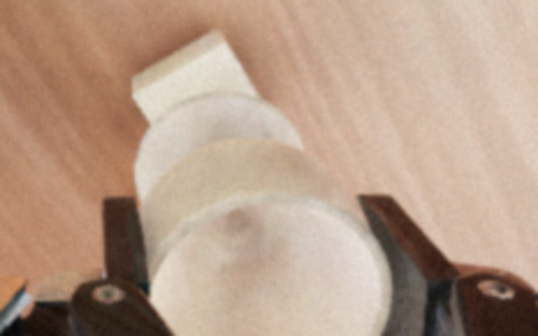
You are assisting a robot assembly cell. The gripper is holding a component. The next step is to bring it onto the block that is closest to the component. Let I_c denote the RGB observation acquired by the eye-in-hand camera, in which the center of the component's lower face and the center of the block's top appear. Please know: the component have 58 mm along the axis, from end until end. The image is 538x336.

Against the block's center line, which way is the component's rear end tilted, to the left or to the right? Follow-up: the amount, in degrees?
Right, 1 degree

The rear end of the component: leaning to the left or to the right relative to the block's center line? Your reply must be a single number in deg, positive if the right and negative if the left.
1

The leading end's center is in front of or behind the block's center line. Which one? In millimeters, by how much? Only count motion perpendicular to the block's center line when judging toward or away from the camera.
Behind, 5 mm

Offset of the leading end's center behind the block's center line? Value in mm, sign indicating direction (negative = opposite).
5

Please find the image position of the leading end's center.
x=218, y=166

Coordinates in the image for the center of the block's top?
x=203, y=112

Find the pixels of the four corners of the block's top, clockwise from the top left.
x=130, y=96, x=224, y=41, x=275, y=127, x=184, y=178

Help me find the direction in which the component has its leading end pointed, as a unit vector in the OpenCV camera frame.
[-0.03, -0.37, 0.93]

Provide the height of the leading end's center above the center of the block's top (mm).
25 mm

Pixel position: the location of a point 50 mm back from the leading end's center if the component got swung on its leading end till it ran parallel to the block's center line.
x=251, y=283

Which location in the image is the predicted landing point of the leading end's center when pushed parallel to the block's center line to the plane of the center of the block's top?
x=207, y=127

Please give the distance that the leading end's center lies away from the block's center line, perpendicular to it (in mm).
5 mm
